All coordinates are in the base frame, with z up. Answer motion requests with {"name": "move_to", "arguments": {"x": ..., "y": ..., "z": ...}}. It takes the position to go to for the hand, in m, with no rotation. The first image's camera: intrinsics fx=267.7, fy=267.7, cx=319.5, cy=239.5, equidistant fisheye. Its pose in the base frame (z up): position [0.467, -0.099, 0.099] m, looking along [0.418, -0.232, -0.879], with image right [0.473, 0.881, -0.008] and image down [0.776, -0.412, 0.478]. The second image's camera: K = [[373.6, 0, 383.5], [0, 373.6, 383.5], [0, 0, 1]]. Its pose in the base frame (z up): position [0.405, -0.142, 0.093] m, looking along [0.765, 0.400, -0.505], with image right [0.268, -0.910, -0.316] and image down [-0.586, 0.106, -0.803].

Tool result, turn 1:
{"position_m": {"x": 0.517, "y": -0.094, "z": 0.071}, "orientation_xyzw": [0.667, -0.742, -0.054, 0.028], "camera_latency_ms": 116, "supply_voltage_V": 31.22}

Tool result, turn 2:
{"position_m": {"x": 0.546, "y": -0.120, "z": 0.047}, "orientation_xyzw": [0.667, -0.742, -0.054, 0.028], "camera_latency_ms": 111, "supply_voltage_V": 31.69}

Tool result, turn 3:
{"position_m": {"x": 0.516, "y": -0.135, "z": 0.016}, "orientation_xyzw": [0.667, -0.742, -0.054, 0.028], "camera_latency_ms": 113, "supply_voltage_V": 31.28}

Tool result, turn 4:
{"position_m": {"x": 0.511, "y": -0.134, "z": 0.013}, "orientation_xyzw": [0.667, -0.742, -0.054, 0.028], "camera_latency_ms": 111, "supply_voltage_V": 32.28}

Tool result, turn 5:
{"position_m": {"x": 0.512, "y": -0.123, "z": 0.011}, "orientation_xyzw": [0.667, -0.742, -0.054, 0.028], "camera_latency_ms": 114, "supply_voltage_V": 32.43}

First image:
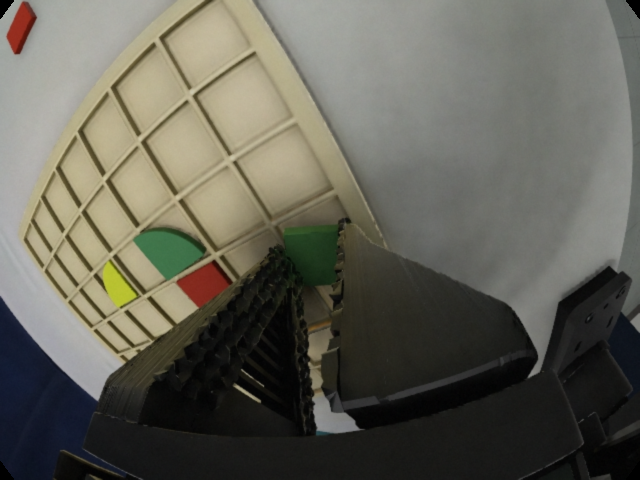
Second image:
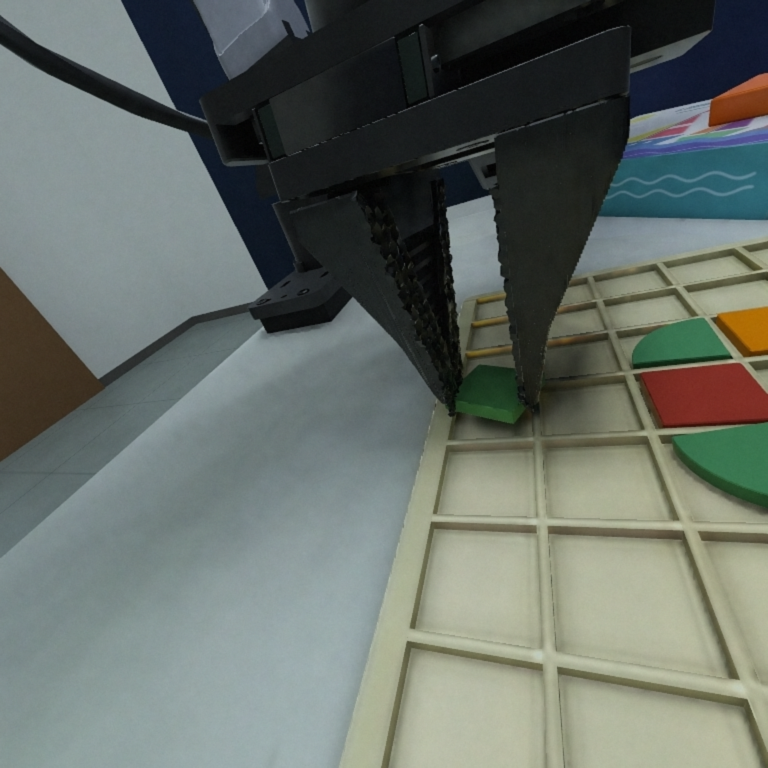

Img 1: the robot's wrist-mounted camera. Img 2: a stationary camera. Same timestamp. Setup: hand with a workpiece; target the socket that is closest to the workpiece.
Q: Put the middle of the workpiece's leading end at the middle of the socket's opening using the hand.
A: {"name": "move_to", "arguments": {"x": 0.508, "y": -0.121, "z": 0.007}}
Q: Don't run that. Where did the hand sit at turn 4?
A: {"x": 0.511, "y": -0.134, "z": 0.013}
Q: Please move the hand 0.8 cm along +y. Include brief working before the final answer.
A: Now at {"x": 0.512, "y": -0.123, "z": 0.011}
Move by {"x": 0.000, "y": 0.008, "z": 0.000}
x: 0.512 + 0.000 = 0.512
y: -0.123 + 0.008 = -0.115
z: 0.011 + 0.000 = 0.011
=> {"name": "move_to", "arguments": {"x": 0.512, "y": -0.115, "z": 0.011}}
